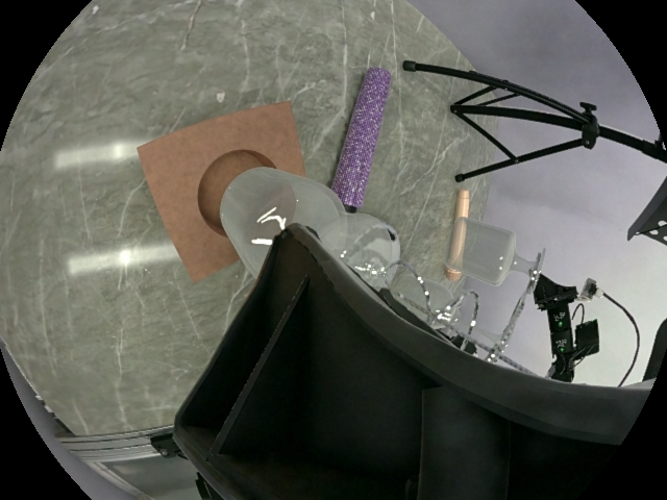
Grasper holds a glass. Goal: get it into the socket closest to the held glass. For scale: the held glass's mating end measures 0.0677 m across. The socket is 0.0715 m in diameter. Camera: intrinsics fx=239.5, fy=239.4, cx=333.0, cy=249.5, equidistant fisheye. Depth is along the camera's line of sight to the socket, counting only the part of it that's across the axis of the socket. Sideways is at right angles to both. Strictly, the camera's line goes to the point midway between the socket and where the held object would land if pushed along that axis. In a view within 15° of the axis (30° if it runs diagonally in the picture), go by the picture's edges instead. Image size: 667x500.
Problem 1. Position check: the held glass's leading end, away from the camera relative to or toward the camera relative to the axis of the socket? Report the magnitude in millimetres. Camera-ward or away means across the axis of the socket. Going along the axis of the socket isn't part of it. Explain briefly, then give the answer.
Leading end at [261, 208], socket at [242, 195]
Gap along the axis ≈ 3.6 mm
Pushed straight in, it lands at [259, 207]
Its miss has a component of 21.3 px away from the camera
Scale that way ≈ 1.15 px/mm
Offset = 21.3 / 1.15 = 18.5 mm
=> away, 18.5 mm
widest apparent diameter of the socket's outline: 91 px
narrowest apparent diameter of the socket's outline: 84 px
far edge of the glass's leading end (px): [292, 225]
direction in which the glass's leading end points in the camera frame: [-0.57, -0.39, 0.72]
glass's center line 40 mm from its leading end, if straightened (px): [281, 220]
